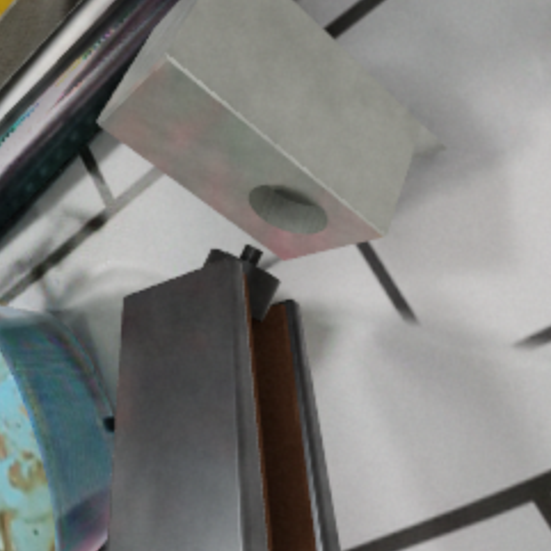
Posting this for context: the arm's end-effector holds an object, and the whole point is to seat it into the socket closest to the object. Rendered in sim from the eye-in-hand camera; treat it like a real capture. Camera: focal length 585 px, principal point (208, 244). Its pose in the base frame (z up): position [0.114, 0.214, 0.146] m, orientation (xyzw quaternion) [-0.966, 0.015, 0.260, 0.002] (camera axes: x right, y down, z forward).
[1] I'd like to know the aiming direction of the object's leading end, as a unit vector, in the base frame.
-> [0.35, 0.88, -0.33]

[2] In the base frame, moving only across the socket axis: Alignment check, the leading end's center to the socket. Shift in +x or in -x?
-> +x

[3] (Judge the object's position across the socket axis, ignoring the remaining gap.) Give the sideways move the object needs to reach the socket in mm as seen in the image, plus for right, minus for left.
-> +3 mm

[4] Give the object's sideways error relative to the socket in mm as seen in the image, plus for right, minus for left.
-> -3 mm

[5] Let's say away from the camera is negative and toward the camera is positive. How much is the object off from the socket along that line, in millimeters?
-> -2 mm

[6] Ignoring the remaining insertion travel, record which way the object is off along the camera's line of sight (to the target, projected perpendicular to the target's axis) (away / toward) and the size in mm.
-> Away, 2 mm

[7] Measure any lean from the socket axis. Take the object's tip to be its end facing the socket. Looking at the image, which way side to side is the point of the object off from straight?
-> Right

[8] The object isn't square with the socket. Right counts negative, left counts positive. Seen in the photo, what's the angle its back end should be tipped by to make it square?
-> -3°

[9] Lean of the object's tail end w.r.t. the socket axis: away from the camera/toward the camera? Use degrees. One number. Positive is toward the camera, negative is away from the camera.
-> -17

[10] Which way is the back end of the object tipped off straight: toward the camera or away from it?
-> The back end is tipped away from the camera.

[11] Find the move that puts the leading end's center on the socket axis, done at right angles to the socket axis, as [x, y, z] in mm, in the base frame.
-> [3.9, -0.5, 0.4]
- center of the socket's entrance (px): (287, 210)
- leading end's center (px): (254, 248)
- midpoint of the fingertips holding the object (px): (213, 302)
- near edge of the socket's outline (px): (296, 189)
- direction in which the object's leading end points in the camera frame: [0.45, -0.89, 0.12]

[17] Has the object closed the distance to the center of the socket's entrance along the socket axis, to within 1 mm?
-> no
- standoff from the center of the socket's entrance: 10 mm
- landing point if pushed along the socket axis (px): (271, 209)
